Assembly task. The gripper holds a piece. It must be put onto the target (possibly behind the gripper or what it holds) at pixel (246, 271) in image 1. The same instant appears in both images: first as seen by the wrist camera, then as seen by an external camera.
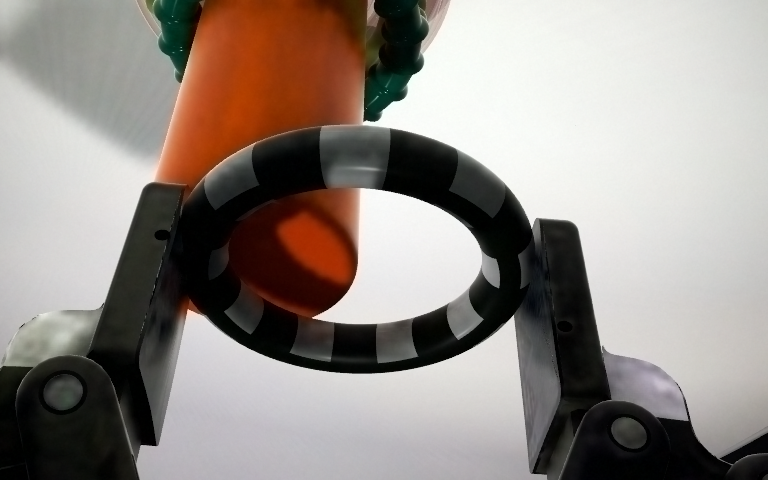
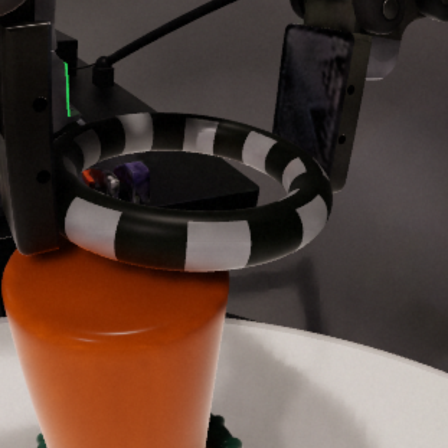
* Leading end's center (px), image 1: (356, 242)
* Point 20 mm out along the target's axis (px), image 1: (232, 363)
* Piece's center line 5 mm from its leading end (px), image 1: (355, 265)
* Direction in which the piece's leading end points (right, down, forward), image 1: [0.01, -0.77, 0.64]
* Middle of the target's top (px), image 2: (114, 257)
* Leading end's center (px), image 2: (181, 194)
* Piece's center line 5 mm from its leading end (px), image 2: (183, 172)
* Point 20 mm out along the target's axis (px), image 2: (114, 146)
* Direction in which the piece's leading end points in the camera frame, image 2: [-0.17, 0.77, 0.61]
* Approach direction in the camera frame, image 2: [-0.16, 0.78, 0.61]
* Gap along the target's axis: 2 mm
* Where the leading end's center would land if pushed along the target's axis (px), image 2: (180, 205)
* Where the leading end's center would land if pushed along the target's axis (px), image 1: (356, 232)

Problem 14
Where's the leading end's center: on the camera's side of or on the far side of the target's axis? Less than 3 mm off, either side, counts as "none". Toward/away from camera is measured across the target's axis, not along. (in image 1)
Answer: Camera's side

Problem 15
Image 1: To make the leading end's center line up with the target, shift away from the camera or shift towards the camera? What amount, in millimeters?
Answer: Away, 14 mm

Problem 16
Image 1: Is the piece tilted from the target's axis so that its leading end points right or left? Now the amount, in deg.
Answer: Left, 1 degree

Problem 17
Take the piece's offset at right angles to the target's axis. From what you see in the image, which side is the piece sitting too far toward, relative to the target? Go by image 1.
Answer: The right

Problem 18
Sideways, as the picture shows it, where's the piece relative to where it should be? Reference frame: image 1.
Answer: Too far right
